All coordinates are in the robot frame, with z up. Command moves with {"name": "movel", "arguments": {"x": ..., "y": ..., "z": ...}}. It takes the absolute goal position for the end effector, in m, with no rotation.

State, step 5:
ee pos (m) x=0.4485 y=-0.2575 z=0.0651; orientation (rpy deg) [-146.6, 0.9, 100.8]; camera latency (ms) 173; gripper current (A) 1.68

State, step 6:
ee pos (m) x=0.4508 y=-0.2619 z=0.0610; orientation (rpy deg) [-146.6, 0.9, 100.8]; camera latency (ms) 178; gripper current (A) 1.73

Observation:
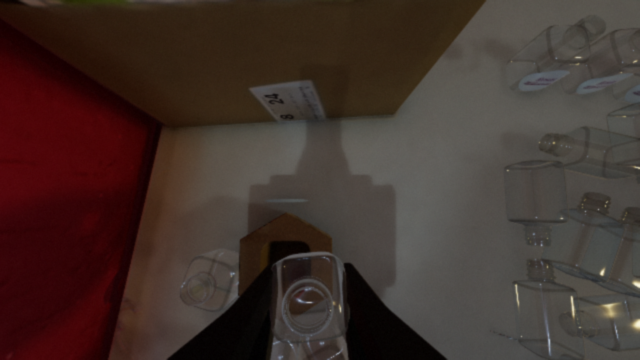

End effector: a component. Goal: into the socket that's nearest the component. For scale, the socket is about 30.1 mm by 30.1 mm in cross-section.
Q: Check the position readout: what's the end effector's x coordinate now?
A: 0.4508
